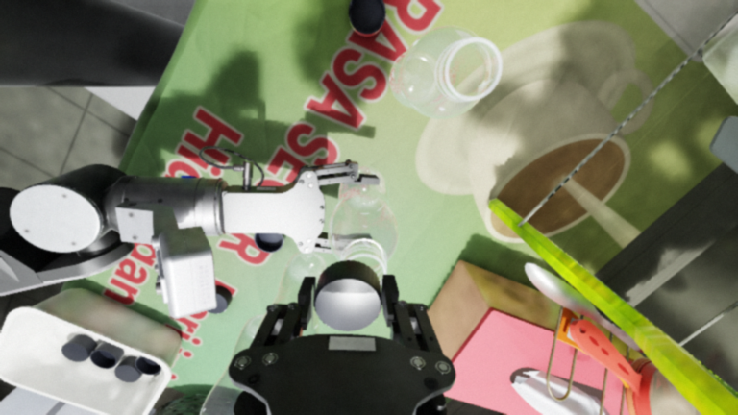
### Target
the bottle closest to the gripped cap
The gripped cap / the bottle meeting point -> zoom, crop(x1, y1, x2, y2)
crop(290, 230, 420, 360)
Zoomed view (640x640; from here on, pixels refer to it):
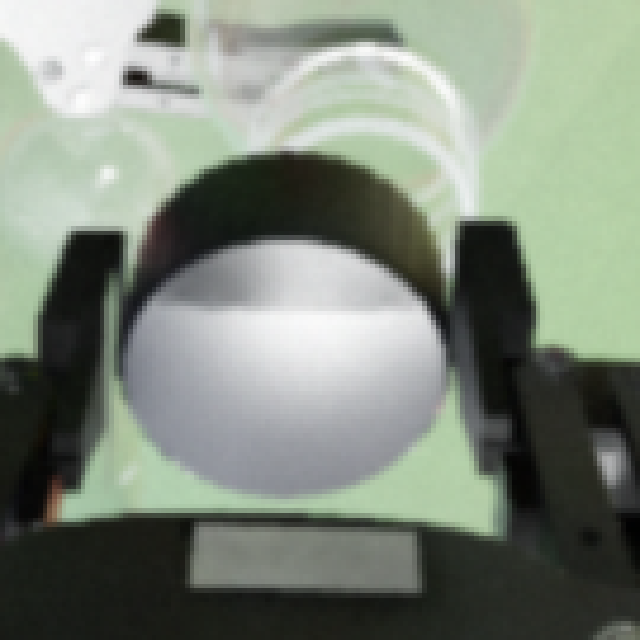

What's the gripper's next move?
Move the gripped cap 9.9 mm right and 6.1 mm to the far side. Then guide it straight on.

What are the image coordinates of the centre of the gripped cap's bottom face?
(289, 283)

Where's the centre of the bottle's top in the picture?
(363, 220)

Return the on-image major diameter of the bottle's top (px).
229 px

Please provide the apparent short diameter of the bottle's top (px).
193 px

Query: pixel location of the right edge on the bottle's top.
(478, 222)

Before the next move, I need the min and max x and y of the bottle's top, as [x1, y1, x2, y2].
[249, 121, 478, 315]

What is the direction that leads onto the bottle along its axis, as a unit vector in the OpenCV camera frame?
[-0.02, -0.36, 0.93]

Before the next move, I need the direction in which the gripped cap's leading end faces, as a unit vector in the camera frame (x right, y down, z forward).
[-0.03, -0.37, 0.93]

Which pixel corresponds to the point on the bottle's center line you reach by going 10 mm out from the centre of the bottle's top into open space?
(364, 260)

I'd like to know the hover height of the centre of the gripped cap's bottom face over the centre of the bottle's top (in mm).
23.9 mm

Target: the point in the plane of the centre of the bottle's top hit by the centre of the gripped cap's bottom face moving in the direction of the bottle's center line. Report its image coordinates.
(295, 184)

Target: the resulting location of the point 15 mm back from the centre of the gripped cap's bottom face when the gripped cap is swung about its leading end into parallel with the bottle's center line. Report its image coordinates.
(285, 357)
